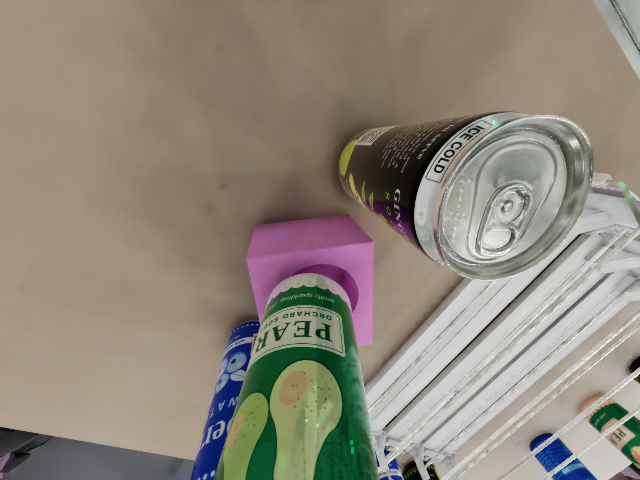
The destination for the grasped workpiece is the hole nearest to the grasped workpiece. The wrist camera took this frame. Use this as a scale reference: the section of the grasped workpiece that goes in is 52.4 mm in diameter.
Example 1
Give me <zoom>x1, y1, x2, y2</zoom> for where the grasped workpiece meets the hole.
<zoom>140, 180, 440, 480</zoom>
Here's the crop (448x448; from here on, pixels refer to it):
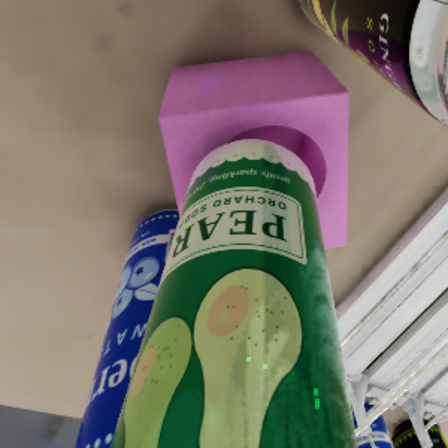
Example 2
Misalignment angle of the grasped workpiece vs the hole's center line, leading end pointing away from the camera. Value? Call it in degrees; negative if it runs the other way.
-1.8
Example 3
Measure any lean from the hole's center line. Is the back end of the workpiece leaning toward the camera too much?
No
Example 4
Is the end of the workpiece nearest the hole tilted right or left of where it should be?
right
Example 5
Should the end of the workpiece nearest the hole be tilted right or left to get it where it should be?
left
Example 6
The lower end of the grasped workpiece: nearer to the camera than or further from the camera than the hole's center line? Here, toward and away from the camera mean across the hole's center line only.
Nearer
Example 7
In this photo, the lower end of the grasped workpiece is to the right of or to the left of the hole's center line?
Left
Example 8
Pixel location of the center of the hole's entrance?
x=268, y=178
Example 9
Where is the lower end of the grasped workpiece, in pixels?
x=253, y=183
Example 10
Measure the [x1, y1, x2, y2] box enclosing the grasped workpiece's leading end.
[198, 137, 307, 223]
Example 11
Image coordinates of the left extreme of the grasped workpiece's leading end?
x=200, y=190
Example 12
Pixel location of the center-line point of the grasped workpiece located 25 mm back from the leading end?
x=250, y=227
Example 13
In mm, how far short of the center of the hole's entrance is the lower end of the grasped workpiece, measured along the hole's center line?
7 mm
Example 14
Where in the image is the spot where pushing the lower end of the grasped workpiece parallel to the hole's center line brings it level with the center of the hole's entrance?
x=251, y=174
